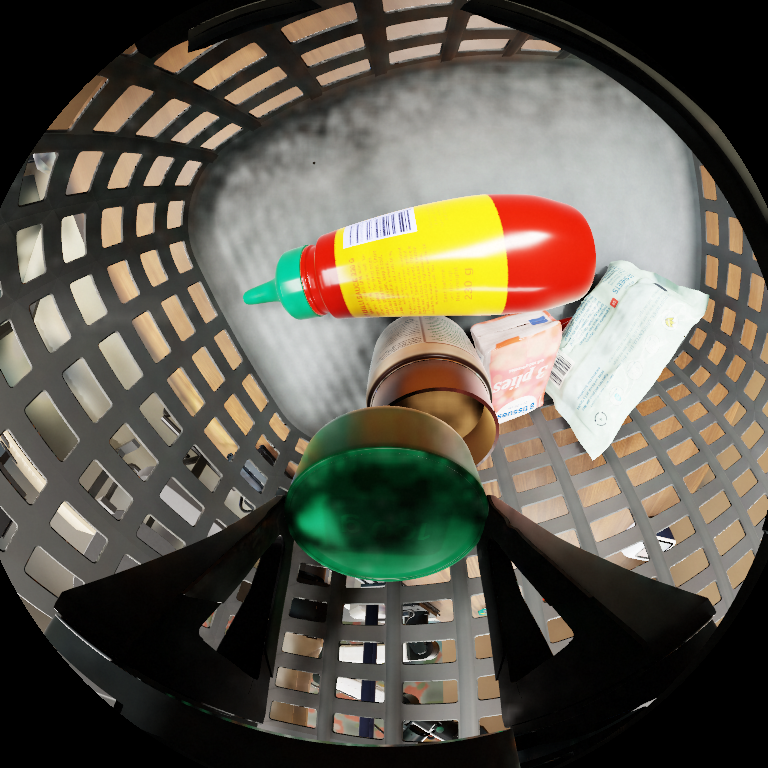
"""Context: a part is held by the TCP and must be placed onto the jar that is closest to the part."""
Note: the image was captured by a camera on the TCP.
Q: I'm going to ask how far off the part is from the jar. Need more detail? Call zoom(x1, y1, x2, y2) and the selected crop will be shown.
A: zoom(180, 250, 600, 670)
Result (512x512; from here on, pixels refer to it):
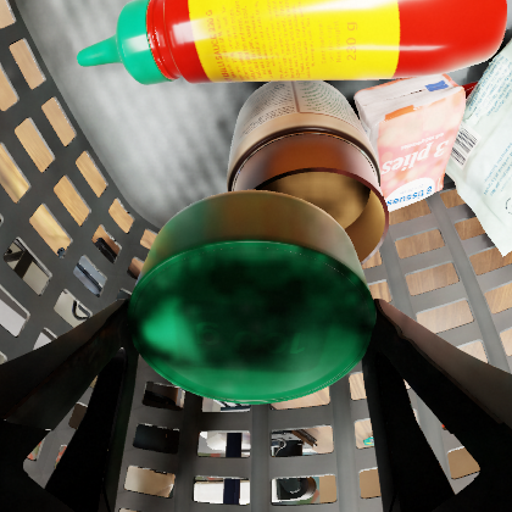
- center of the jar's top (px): (310, 234)
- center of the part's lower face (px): (252, 285)
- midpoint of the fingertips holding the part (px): (251, 320)
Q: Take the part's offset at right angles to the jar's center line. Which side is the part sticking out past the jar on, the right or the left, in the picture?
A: left
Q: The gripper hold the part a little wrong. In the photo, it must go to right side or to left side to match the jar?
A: Right side
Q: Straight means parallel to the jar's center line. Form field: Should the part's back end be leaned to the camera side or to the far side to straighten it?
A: The back end should be leaned 12° to the far side.
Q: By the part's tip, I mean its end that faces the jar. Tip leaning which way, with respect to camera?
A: Away from the camera.
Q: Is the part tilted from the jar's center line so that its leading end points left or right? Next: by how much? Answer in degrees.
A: 2° left
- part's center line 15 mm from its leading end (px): (251, 319)
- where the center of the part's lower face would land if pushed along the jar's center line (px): (254, 233)
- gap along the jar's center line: 23.8 mm
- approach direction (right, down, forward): [0.04, -0.55, 0.83]
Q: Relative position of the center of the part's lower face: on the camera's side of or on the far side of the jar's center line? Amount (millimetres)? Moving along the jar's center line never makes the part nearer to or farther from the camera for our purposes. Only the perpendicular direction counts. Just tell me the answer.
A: 2.0 mm to the camera's side
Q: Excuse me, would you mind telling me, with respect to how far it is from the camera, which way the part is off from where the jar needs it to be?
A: Too near the camera
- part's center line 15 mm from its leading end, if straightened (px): (250, 326)
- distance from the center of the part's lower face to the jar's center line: 20.6 mm
